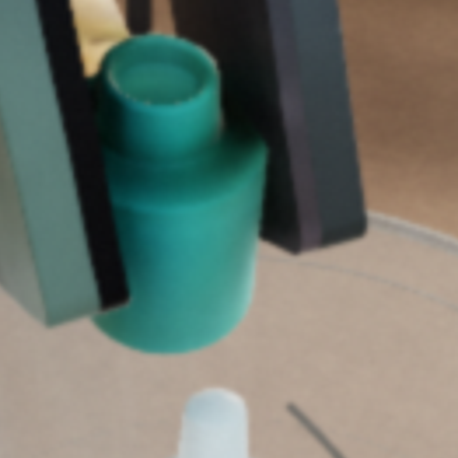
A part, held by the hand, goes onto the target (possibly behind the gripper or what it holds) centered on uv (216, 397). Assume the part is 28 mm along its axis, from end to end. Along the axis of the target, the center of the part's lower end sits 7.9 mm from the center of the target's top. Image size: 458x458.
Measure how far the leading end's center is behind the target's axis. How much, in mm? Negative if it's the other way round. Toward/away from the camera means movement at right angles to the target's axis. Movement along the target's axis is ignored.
7.5

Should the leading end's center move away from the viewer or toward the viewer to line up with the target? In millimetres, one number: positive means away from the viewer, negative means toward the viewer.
-7.5

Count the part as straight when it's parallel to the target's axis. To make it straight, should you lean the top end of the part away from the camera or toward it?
away

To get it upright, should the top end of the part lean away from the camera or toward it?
away

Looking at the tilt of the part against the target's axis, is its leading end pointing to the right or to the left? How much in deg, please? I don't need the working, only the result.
1.7 deg right

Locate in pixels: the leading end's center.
(165, 286)

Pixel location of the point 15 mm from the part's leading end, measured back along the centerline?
(162, 178)

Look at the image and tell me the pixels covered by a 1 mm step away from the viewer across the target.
6.5

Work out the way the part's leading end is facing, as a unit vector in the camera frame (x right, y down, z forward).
[-0.19, 0.65, 0.73]

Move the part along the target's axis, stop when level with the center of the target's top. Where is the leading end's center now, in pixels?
(164, 348)
